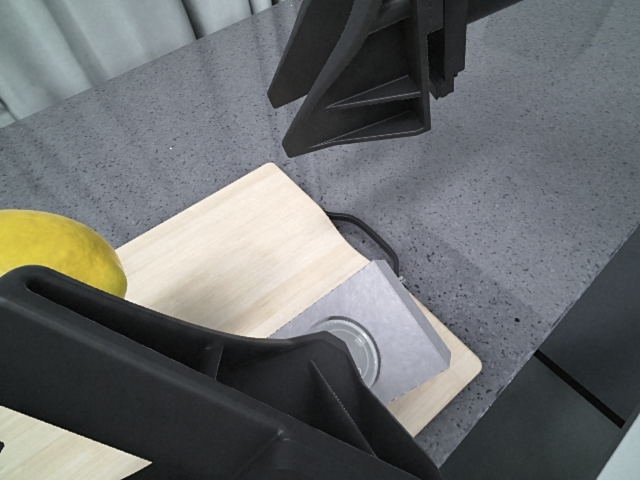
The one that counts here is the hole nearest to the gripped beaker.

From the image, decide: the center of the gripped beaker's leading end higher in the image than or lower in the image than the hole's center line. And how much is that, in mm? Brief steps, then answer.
Leading end at (342, 356), hole at (339, 358)
Gap along the axis ≈ 3.4 mm
Pushed straight in, it lands at (344, 355)
Its miss has a component of 3.5 px toward the top of the picture
Scale that way ≈ 1.81 px/mm
Offset = 3.5 / 1.81 = 1.9 mm
Answer: 1.9 mm higher
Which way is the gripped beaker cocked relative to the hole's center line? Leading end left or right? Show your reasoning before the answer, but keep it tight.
Leading end at (342, 356)
10 mm back along its center line: (334, 362)
If it were straight, that would be at (336, 361)
The difference has a component of 1.4 px left
At about 1.81 px/mm, that's 1.4 / 1.81 = 0.8 mm
Its rear end leans asin(0.8 / 10) = 5° that way, so its leading end points right
Answer: Right
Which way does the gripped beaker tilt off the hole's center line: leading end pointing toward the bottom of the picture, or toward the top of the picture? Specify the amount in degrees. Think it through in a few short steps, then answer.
Leading end at (342, 356)
10 mm back along its center line: (334, 362)
If it were straight, that would be at (336, 361)
The difference has a component of 1.2 px toward the bottom of the picture
At about 1.94 px/mm, that's 1.2 / 1.94 = 0.6 mm
Its rear end leans asin(0.6 / 10) = 3° that way, so its leading end points toward the top of the picture
Answer: 3° up
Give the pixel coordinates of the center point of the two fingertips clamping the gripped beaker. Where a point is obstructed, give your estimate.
(294, 376)
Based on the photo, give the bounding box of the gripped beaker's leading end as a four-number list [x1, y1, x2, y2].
[308, 319, 378, 394]
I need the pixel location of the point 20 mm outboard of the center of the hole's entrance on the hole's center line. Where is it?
(326, 368)
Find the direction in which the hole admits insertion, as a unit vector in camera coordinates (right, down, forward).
[0.37, 0.05, 0.93]
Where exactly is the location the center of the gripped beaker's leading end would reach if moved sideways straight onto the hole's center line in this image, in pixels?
(337, 359)
